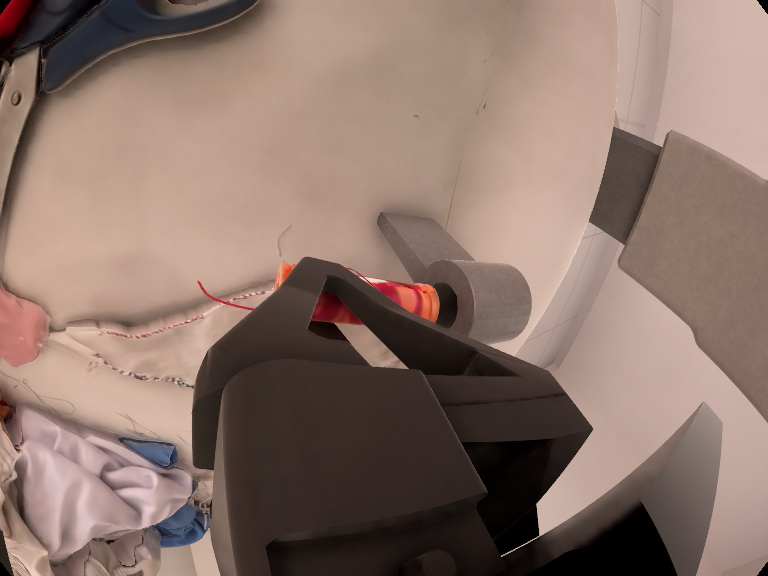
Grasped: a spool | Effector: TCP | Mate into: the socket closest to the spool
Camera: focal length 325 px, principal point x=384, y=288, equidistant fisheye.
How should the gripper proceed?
Swing the spool's rear end 8 deg toward the bottom of the picture and 3 deg toward the viewer, pivoting on its leading end. Move the spool 0.6 mm toward the top of the picture. Then slide it straight in.
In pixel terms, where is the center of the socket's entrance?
x=441, y=306
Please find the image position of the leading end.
x=427, y=308
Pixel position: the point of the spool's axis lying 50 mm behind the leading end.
x=304, y=293
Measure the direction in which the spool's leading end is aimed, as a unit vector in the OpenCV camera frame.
[0.89, 0.13, 0.44]
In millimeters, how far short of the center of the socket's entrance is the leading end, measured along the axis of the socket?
7.3 mm
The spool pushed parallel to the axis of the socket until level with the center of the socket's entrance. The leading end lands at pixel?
x=440, y=307
